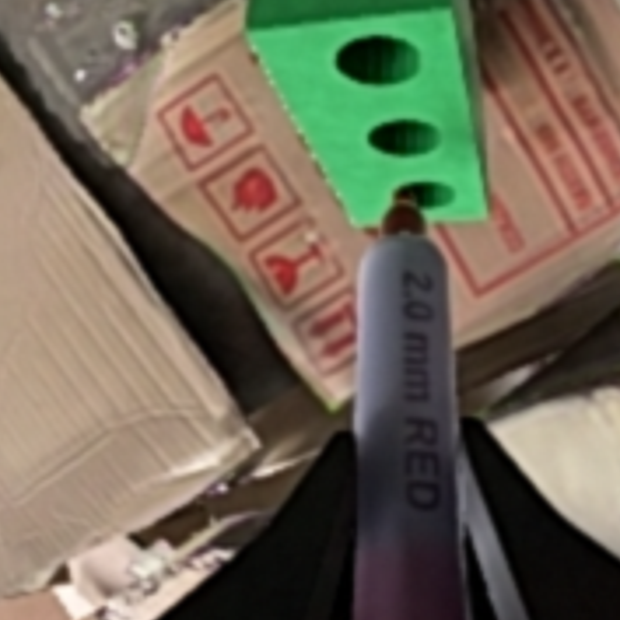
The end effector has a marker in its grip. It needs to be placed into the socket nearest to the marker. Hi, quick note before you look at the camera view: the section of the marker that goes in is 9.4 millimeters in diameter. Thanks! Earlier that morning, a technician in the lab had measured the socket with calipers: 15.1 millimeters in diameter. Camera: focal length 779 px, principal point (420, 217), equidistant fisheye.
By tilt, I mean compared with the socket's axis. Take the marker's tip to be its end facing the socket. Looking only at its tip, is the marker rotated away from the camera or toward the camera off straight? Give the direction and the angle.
Away from the camera, 17.2°
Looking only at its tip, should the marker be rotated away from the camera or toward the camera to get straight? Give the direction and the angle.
Toward the camera, 17.2°
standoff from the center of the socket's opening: 10 mm
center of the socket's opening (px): (405, 138)
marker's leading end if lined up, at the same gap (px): (405, 183)
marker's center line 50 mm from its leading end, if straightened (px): (402, 445)
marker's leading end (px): (403, 188)
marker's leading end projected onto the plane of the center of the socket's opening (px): (403, 143)
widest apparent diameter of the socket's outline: 76 px
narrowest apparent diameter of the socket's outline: 37 px
